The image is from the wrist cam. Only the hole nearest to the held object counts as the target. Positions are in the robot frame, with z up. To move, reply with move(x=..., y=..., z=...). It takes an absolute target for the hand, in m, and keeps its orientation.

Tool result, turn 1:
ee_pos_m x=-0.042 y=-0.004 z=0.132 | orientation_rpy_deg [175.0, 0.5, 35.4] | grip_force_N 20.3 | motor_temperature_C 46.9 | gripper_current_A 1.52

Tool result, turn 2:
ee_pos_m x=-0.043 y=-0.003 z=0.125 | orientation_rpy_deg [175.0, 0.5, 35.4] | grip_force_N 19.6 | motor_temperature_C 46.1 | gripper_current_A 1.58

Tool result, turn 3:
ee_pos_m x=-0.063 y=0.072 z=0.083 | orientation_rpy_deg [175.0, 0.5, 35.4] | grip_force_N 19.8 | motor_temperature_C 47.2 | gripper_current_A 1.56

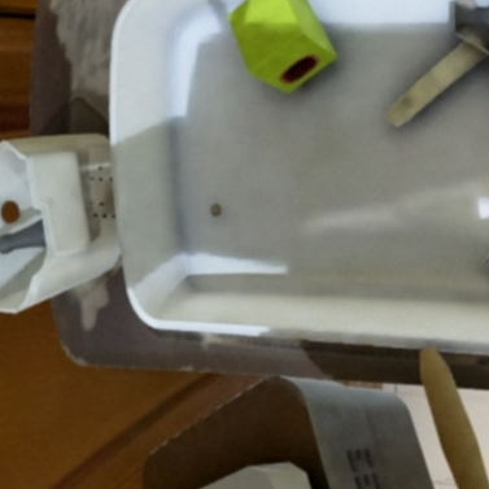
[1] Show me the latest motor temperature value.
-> 47.2 C
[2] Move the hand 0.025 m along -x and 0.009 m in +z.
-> move(x=-0.088, y=0.072, z=0.092)
